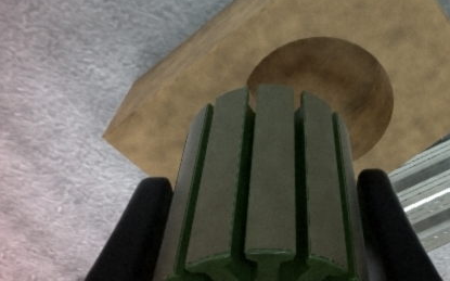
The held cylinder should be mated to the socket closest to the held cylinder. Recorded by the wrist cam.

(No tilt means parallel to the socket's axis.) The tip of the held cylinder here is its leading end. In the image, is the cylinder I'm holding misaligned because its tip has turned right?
Yes
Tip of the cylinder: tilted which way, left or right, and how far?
2° to the right
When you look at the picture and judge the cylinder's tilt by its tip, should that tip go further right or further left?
The tip should go further left.
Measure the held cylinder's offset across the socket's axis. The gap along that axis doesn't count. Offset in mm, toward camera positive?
2.1 mm
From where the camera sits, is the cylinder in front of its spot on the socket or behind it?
in front
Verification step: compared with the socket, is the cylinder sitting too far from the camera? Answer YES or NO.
NO
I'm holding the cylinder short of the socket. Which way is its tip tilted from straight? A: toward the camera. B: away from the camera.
A
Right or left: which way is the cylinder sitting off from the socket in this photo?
left
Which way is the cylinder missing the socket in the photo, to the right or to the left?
It's missing it to the left.
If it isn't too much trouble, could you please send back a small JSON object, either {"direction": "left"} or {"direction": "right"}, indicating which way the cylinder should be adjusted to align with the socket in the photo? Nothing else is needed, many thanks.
{"direction": "right"}
